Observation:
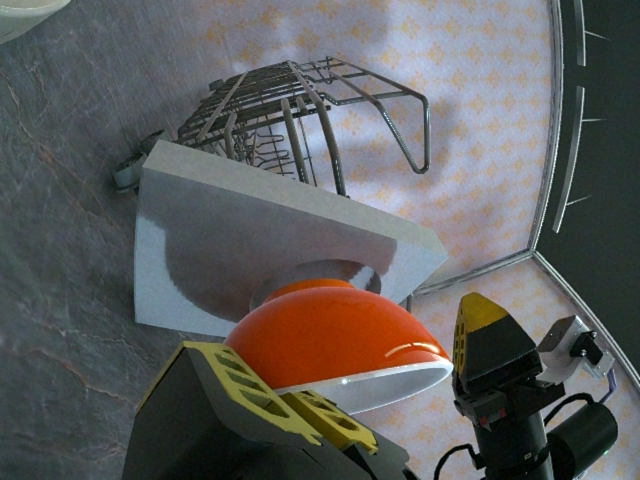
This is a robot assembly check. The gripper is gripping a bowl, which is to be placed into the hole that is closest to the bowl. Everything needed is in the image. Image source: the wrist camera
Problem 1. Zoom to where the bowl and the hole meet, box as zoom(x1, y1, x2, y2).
zoom(90, 150, 420, 480)
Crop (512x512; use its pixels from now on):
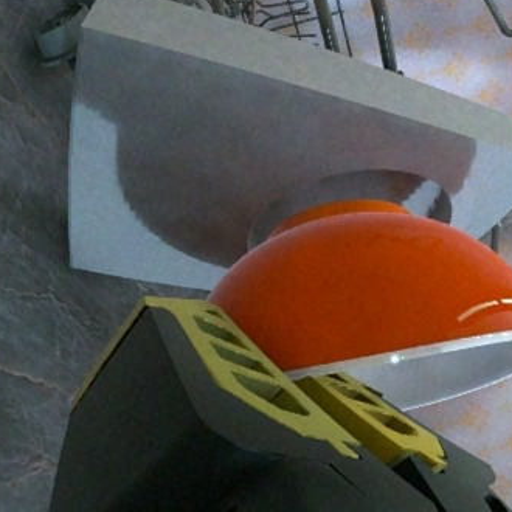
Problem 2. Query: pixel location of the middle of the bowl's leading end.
(342, 240)
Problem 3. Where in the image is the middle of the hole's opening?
(352, 238)
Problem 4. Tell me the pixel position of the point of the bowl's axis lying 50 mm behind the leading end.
(368, 379)
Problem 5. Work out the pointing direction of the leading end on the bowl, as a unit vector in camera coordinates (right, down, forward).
[-0.17, -0.74, 0.65]
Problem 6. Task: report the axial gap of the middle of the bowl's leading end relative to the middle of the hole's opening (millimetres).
12.9 mm
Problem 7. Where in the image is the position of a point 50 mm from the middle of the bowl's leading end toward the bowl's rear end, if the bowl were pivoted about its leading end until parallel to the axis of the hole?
(370, 377)
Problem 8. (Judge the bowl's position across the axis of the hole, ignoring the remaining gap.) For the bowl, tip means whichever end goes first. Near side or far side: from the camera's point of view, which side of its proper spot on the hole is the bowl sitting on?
Near side
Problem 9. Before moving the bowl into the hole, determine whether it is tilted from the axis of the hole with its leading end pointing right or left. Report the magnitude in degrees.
right, 1 degree
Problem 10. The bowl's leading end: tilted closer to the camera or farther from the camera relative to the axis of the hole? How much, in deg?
closer, 3 degrees
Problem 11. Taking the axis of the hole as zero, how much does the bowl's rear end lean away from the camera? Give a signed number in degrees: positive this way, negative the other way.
3
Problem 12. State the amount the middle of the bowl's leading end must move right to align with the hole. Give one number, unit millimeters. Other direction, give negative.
4.1
